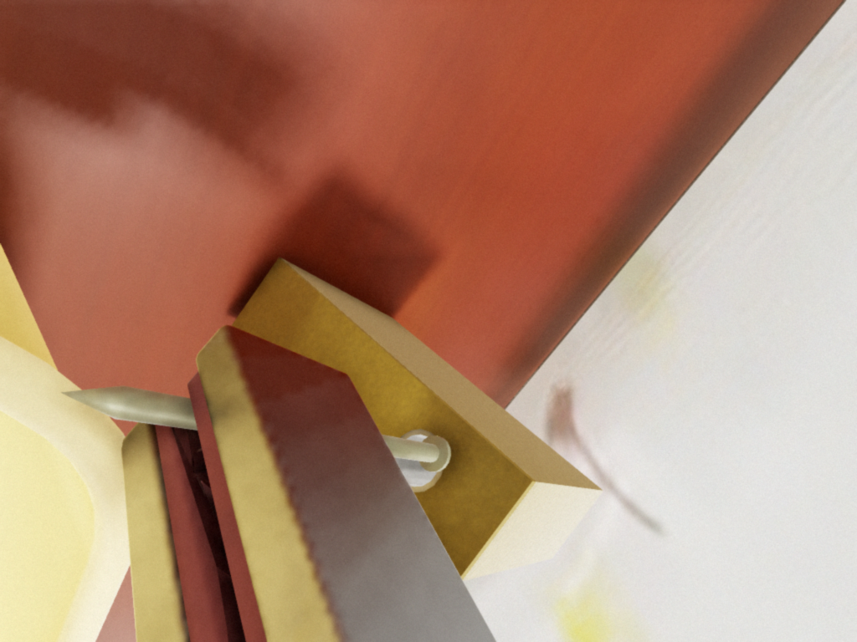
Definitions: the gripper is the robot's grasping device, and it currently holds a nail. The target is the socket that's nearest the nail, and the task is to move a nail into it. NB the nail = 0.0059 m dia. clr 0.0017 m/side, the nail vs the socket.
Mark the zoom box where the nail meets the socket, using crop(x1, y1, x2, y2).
crop(390, 390, 580, 580)
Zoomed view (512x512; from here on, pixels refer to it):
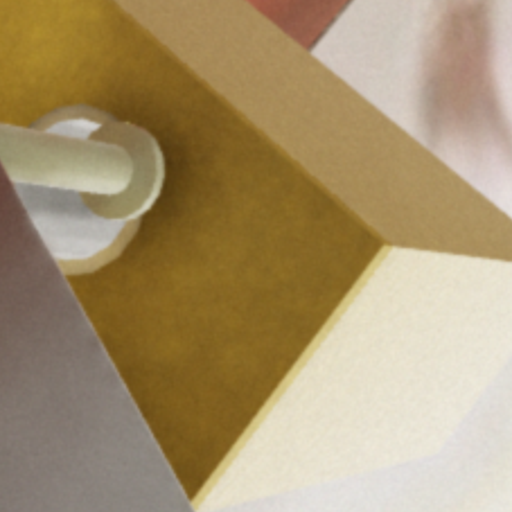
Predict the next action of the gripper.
Swing the nail's rear end 3 degrees toward the camera, pivoting on its leading end. Shift the nail 2 mm down in the image and 7 mm away from the camera. Then guide it straight in.
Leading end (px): (122, 171)
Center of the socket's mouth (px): (73, 188)
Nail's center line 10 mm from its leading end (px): (32, 156)
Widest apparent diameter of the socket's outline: 140 px
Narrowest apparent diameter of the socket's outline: 117 px
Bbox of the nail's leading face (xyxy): [82, 122, 164, 220]
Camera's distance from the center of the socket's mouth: 10.6 cm
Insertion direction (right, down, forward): [0.47, 0.28, 0.83]
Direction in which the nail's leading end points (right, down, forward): [0.52, 0.28, 0.81]
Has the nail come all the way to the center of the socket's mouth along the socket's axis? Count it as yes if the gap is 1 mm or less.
No
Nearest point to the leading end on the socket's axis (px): (26, 181)
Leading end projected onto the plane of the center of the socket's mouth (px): (166, 179)
